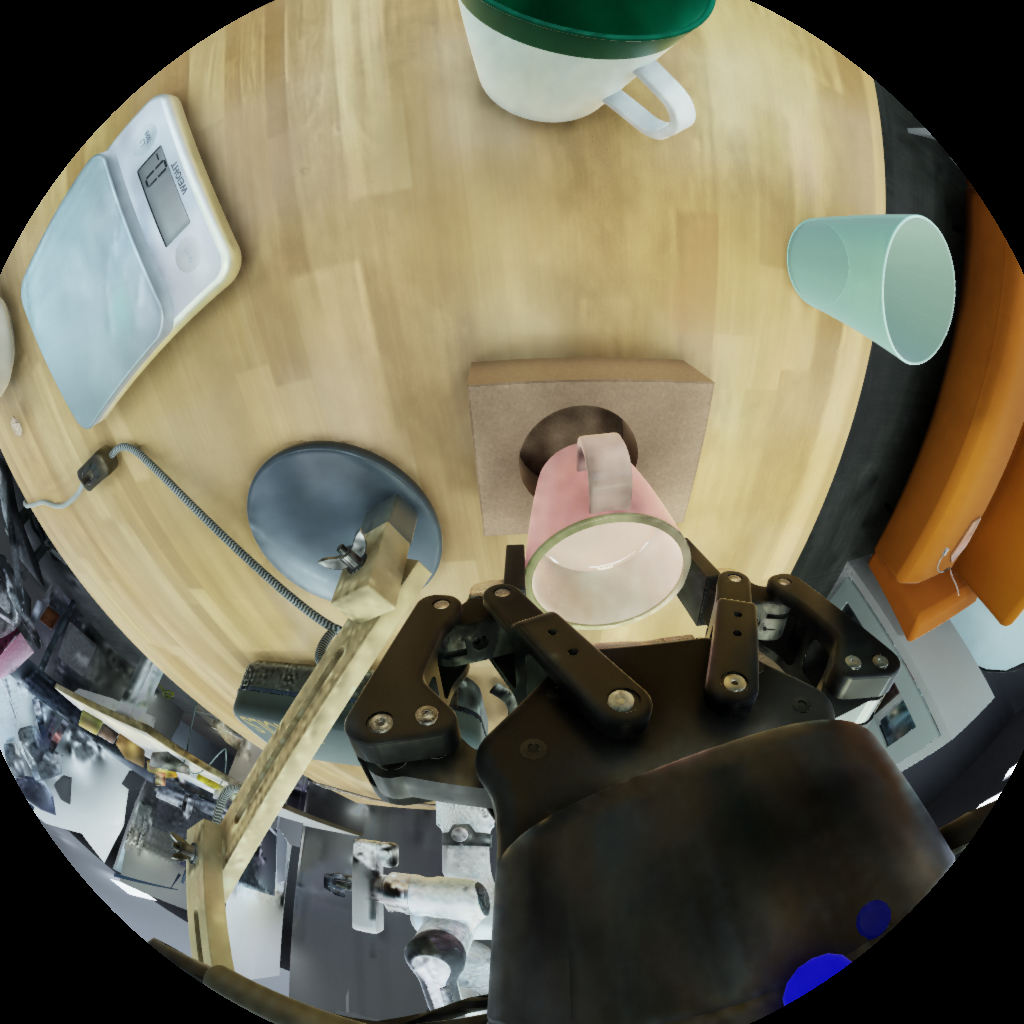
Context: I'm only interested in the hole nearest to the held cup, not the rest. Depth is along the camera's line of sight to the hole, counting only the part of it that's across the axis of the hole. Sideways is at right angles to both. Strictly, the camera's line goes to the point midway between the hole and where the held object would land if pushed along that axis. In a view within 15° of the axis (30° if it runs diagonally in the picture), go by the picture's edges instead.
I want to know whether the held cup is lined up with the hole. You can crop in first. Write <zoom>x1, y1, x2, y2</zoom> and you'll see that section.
<zoom>490, 350, 750, 610</zoom>
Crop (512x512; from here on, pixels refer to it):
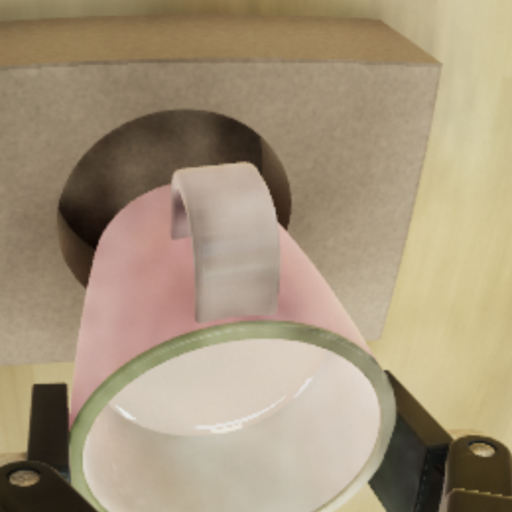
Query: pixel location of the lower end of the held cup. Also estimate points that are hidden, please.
[188, 262]
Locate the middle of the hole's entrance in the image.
[176, 220]
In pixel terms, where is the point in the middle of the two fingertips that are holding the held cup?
[212, 405]
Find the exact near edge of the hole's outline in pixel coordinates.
[138, 117]
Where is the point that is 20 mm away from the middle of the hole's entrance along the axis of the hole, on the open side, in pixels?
[192, 264]
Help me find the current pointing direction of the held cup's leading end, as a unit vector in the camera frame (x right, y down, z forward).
[0.01, -0.63, 0.78]
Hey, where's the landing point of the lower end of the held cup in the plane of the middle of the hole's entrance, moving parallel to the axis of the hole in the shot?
[187, 258]
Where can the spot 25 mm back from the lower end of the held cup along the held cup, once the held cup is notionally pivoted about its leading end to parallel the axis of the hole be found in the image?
[209, 321]
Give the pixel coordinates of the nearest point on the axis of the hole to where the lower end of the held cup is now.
[178, 224]
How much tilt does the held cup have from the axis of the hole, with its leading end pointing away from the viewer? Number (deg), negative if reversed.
0
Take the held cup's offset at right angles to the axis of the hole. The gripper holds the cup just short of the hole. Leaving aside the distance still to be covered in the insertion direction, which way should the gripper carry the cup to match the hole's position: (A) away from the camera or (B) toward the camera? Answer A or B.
B
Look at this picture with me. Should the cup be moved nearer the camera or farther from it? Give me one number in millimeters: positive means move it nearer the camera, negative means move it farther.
+12.1 mm
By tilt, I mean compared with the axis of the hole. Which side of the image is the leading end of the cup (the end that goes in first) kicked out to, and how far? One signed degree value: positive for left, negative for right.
-3°
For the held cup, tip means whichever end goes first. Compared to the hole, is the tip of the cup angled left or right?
Right.
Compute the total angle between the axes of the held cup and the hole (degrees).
3
